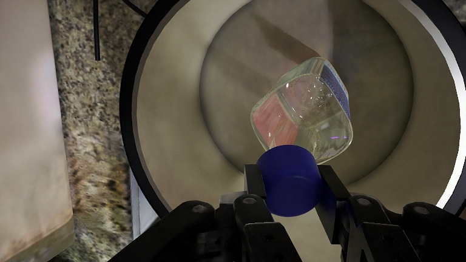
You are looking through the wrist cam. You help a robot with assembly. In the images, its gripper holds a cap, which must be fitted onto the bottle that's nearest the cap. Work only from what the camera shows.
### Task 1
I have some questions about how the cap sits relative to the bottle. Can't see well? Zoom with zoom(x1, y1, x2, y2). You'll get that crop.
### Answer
zoom(240, 120, 360, 240)
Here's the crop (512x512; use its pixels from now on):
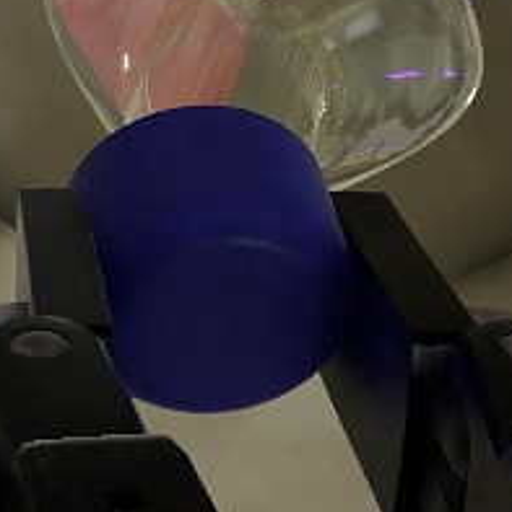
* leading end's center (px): [192, 211]
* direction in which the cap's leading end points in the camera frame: [-0.02, -0.53, 0.85]
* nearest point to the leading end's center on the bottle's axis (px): [190, 212]
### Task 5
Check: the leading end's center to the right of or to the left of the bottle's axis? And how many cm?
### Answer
right, 0.02 cm
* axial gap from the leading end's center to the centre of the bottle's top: 2.57 cm
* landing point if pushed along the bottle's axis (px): [219, 132]
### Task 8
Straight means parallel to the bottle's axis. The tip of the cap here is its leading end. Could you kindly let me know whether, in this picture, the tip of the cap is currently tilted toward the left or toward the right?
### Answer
The tip is tilted toward the left.
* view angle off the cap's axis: 40°
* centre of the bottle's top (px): [218, 133]
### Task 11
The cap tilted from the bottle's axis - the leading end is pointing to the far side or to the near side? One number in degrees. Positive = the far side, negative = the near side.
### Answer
-9
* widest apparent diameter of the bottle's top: 193 px
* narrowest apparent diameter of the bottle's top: 174 px
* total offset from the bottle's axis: 0.02 cm
